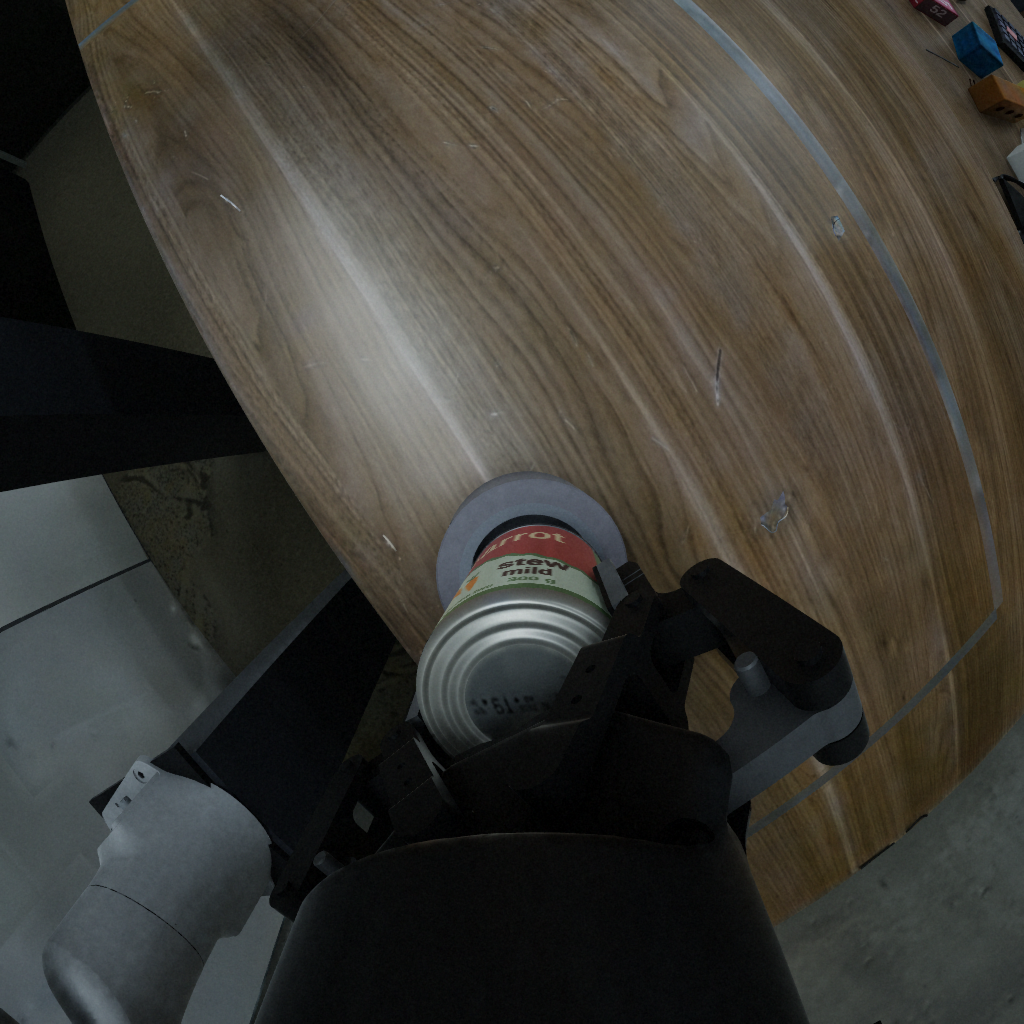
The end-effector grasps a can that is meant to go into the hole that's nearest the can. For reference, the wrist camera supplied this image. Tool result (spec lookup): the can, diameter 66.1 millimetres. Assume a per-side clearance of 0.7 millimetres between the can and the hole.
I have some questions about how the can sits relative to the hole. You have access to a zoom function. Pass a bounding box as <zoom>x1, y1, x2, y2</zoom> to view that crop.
<zoom>380, 430, 730, 780</zoom>
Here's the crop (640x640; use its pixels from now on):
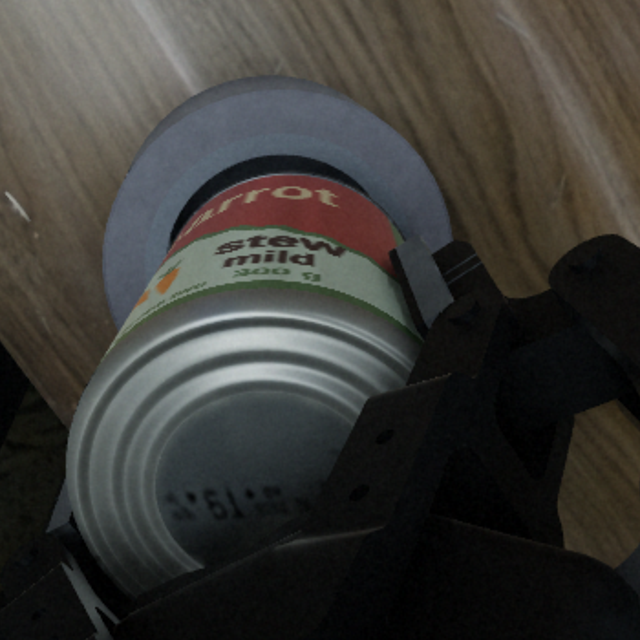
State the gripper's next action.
Swing the can's back end 6 degrees right and 2 degrees farther from the camera, pivoting on its leading end. Shift the can 2.7 mm farther from the camera. Then slide it straight in.
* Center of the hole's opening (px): (280, 267)
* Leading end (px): (290, 297)
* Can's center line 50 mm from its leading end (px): (281, 371)
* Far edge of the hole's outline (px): (307, 369)
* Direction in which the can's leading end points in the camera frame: [0.08, -0.15, 0.99]
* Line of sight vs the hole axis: 17 degrees
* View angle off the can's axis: 18 degrees
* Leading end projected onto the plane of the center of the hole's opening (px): (279, 258)
